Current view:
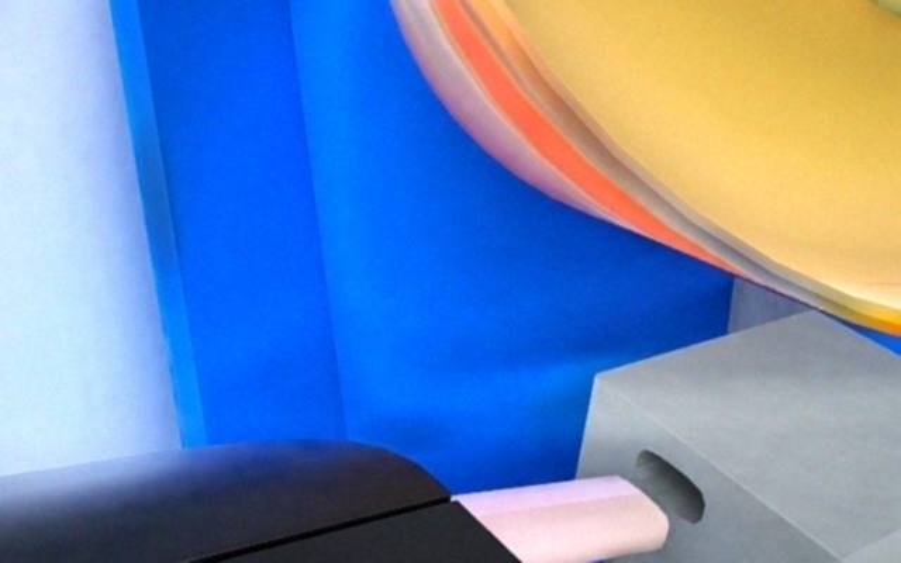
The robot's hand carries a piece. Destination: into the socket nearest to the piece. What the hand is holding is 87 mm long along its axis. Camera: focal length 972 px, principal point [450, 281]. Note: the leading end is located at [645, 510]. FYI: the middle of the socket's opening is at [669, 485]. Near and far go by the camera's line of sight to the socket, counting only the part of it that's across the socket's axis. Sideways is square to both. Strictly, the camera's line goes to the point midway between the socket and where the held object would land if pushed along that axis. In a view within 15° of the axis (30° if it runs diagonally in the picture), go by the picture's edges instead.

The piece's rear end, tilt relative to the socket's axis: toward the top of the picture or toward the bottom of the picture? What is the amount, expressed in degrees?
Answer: up, 9.8°
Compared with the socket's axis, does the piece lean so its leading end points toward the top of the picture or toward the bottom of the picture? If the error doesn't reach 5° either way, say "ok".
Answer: down
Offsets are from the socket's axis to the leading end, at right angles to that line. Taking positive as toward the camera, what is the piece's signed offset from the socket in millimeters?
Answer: +2.9 mm
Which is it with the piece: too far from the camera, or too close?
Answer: Too close to the camera, 2.9 mm.
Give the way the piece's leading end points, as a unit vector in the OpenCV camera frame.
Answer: [0.85, 0.01, 0.52]
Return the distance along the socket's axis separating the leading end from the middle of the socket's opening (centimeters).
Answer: 0.78 cm
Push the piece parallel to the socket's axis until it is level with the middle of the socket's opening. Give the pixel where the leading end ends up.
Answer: [687, 492]
